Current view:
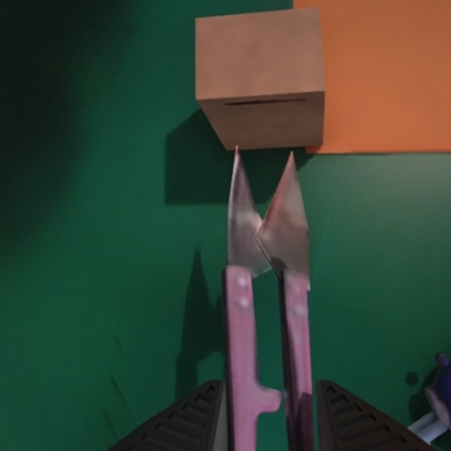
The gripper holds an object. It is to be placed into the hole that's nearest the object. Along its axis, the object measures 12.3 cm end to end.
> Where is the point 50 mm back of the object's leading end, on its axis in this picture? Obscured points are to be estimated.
(271, 299)

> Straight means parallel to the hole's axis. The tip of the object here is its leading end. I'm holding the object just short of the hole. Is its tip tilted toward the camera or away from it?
Away from the camera.

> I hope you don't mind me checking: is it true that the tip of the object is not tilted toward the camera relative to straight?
Yes

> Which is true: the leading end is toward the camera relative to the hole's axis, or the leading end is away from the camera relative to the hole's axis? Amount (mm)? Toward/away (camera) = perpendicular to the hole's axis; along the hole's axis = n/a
away, 0.2 mm

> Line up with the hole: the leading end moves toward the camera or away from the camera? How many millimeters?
toward, 0.2 mm

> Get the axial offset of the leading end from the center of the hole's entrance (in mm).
16.8 mm

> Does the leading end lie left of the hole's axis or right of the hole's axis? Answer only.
left

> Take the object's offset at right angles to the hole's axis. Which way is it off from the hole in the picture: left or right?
Left

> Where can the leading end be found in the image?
(264, 148)

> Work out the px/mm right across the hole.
2.9

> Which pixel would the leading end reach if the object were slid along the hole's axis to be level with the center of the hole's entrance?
(262, 102)

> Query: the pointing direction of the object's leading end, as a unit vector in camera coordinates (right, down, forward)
[0.01, -0.85, 0.53]

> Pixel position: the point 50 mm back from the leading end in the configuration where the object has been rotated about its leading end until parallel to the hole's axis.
(271, 303)

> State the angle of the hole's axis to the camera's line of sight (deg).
71°

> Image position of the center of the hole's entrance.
(264, 101)
